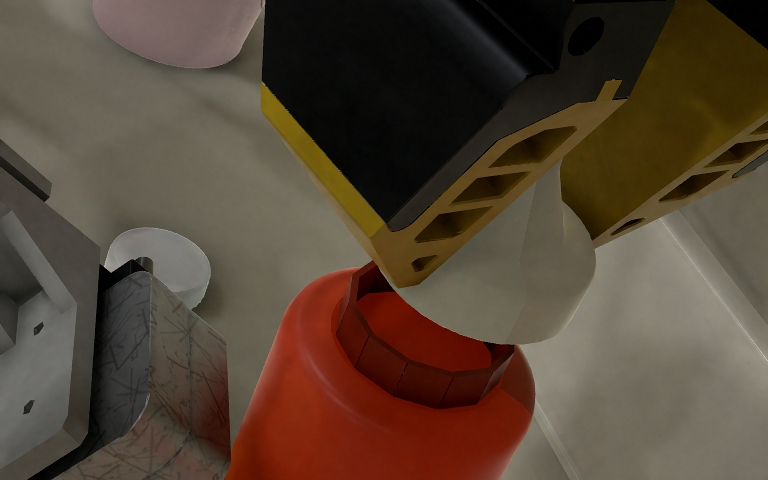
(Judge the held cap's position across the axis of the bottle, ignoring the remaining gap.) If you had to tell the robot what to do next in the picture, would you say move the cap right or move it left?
I'd say move it left.
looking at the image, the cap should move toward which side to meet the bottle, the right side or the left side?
the left side
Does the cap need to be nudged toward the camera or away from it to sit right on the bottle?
Away from it
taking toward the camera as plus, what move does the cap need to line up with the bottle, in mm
-3 mm
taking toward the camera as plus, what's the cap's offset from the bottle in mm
+3 mm
